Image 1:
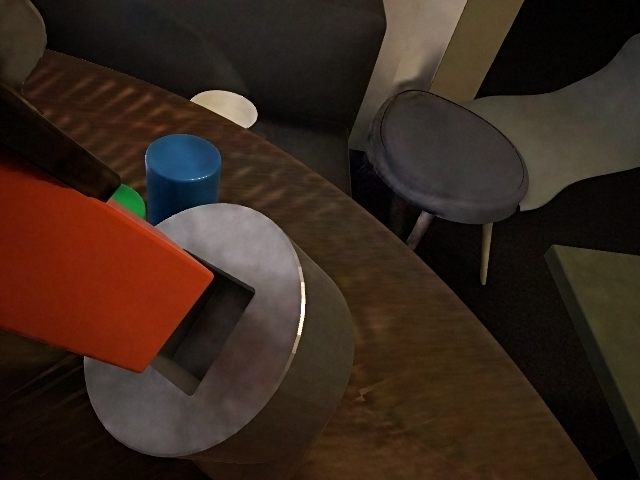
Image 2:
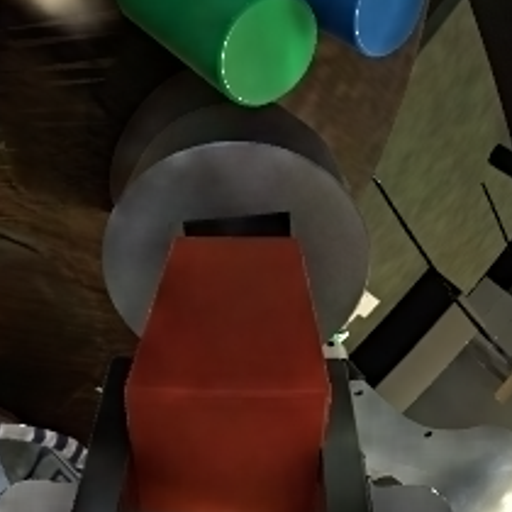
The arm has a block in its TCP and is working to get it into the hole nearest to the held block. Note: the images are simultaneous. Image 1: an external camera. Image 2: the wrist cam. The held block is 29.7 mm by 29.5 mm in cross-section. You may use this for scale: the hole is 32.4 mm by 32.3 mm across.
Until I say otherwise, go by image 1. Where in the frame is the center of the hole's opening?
(185, 316)
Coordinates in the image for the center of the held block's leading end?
(151, 297)
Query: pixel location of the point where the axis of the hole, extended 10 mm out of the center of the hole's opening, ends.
(163, 305)
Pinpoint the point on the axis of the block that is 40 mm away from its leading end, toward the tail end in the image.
(11, 225)
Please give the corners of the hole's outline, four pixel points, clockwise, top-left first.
(181, 247), (257, 290), (191, 398), (119, 340)
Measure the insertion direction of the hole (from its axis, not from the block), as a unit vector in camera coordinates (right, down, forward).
[0.37, 0.41, 0.83]
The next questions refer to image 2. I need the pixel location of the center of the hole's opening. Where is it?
(235, 271)
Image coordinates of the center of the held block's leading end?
(235, 291)
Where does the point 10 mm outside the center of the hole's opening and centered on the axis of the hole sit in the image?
(235, 291)
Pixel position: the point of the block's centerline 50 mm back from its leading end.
(228, 426)
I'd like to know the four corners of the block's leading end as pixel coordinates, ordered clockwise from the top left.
(173, 234), (299, 235), (293, 342), (176, 340)
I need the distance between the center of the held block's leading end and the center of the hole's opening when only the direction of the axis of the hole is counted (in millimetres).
13 mm
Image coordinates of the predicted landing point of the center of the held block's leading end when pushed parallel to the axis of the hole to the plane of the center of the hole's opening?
(236, 264)
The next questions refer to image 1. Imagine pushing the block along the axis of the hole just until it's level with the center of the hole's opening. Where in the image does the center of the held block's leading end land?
(181, 312)
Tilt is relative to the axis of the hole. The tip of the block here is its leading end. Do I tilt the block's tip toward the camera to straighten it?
No.
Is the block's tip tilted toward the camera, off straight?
Yes.
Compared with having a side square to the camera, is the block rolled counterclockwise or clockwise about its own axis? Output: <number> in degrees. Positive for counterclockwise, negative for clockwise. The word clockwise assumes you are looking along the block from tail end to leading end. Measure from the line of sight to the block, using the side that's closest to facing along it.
-11.4
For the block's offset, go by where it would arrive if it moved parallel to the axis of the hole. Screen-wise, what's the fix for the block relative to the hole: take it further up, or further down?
Take it further down on the screen.
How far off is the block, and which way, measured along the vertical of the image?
1 mm toward the top
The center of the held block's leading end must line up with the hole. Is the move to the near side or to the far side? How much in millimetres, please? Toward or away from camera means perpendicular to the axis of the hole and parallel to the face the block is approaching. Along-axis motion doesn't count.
Near side, 2 mm
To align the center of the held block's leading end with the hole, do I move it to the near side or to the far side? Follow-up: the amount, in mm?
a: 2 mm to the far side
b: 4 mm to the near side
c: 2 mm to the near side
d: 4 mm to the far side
c
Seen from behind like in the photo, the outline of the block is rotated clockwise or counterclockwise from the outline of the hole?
clockwise
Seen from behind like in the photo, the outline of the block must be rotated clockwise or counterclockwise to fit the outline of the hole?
counterclockwise
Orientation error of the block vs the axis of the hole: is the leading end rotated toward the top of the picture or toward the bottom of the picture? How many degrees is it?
Down, 0.7 degrees
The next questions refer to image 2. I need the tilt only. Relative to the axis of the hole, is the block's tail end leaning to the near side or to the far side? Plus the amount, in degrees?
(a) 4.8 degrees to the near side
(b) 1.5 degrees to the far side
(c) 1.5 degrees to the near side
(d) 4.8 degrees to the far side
a
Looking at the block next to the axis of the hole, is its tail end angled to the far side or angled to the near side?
Near side
